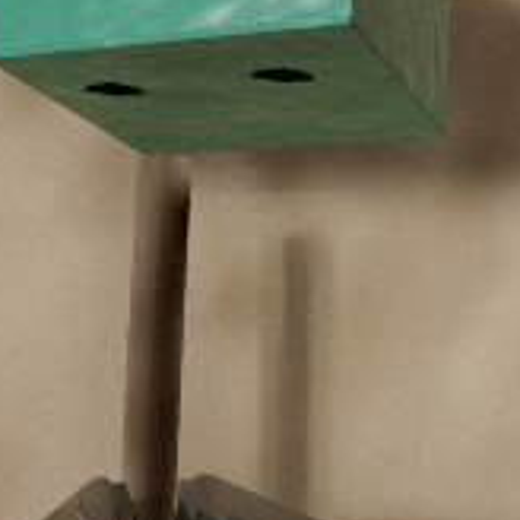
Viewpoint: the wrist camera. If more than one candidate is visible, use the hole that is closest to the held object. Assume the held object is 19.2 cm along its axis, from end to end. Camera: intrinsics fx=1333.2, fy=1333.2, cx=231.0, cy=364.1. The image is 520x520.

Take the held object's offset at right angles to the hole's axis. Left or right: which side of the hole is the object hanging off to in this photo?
right
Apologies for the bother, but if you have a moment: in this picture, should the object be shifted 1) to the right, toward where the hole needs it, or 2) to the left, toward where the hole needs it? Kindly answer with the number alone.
2
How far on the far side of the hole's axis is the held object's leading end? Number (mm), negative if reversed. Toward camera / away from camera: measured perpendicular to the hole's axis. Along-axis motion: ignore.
0.3
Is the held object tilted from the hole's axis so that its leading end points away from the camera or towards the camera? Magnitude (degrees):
Towards, 1 degree
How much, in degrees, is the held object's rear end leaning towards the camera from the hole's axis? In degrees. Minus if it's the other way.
-1
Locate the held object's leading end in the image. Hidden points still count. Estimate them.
[166, 156]
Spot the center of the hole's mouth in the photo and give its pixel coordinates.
[111, 89]
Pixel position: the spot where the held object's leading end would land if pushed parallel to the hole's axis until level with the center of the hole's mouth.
[169, 95]
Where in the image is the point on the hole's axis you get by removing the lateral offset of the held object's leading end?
[107, 152]
